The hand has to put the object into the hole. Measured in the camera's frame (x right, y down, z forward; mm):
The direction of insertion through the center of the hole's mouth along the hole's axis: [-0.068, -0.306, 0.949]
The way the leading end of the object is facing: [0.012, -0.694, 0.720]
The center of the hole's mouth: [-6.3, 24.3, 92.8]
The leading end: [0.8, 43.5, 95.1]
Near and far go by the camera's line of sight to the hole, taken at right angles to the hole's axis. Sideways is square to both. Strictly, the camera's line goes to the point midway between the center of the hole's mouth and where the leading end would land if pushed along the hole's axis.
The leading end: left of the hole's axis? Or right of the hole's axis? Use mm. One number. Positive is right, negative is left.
6.0
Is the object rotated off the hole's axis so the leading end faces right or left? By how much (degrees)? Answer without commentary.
right, 5 deg
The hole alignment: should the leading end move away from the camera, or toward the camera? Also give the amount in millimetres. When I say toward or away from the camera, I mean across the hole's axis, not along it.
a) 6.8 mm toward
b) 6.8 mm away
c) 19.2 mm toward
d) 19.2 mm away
c
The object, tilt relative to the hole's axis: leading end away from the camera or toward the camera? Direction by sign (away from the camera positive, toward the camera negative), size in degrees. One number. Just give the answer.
-26
